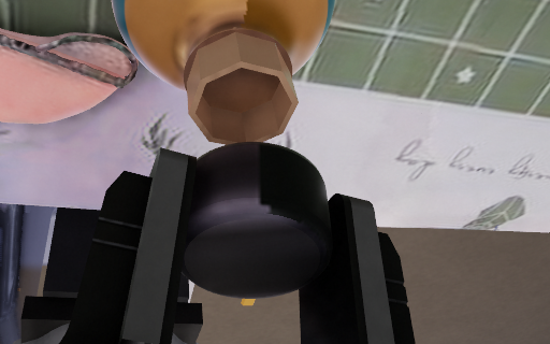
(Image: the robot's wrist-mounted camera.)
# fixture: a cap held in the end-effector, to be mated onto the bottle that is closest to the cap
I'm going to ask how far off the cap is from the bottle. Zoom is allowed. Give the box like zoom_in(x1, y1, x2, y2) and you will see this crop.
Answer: zoom_in(60, 0, 380, 320)
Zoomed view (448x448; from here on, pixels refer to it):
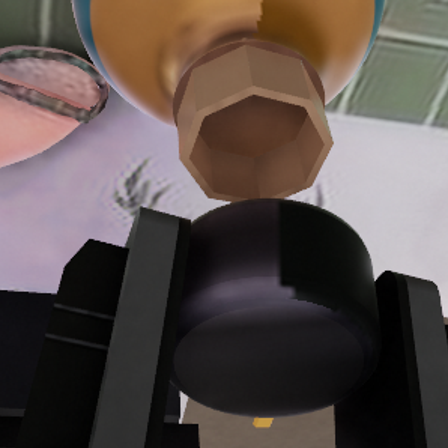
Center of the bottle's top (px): (256, 151)
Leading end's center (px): (269, 265)
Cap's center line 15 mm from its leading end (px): (269, 348)
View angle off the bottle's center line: 39°
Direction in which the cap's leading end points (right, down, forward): [-0.03, -0.72, 0.69]
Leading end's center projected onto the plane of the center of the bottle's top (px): (255, 176)
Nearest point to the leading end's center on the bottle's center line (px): (271, 240)

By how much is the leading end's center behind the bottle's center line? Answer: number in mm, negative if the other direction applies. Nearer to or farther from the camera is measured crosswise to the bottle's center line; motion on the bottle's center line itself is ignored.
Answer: 5.1

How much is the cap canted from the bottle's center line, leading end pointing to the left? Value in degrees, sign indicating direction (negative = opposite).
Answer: -6

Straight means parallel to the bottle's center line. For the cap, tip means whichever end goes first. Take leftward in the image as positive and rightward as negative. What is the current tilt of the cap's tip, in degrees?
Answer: -6°

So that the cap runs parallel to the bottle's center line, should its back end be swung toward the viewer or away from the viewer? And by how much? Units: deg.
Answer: 0°

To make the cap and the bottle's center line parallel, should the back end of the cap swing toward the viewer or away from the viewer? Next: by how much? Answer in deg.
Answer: 0°
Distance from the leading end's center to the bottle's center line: 5.1 mm
